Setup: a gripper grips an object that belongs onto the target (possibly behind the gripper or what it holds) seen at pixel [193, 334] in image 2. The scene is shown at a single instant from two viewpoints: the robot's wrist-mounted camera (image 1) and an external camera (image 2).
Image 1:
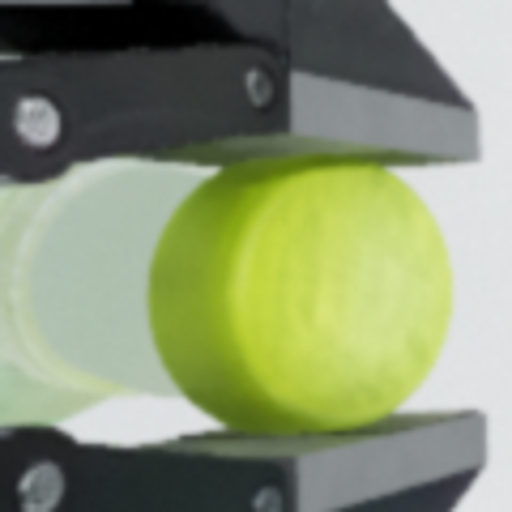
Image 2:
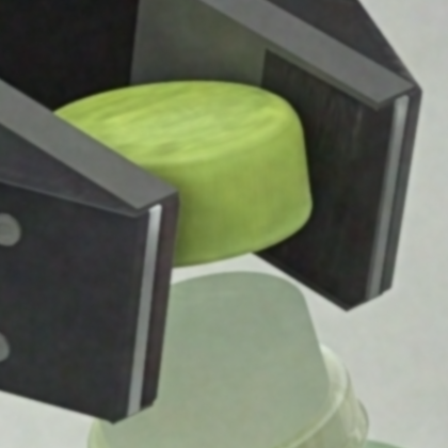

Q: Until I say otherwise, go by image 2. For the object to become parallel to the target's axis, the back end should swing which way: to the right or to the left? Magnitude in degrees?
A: 10.9° left
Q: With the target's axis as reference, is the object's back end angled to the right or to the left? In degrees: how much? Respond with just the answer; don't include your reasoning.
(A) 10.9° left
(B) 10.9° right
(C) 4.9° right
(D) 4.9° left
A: B
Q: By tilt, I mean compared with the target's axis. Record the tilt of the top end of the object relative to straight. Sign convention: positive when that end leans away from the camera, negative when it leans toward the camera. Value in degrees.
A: 7.7°
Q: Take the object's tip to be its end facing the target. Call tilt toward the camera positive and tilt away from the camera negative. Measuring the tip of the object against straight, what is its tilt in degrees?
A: +7.7°
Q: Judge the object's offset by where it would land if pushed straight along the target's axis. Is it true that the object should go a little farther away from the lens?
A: No
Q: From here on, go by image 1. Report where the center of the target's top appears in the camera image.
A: (199, 287)
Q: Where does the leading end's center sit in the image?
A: (280, 295)
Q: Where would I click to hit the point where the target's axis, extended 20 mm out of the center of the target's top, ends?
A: (315, 320)
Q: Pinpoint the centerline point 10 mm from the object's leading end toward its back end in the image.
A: (344, 290)
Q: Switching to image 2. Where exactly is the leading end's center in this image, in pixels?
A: (170, 221)
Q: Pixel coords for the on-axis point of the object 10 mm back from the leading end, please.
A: (161, 134)
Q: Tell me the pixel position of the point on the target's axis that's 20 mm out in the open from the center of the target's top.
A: (143, 179)
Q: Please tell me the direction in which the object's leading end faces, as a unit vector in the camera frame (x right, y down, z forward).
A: [0.12, 0.92, 0.37]
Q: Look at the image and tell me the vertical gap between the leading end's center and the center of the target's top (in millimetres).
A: 14
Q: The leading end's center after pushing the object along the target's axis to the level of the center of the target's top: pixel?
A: (204, 326)
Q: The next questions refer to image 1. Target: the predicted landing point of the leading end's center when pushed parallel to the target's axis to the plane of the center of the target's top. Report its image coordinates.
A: (203, 273)
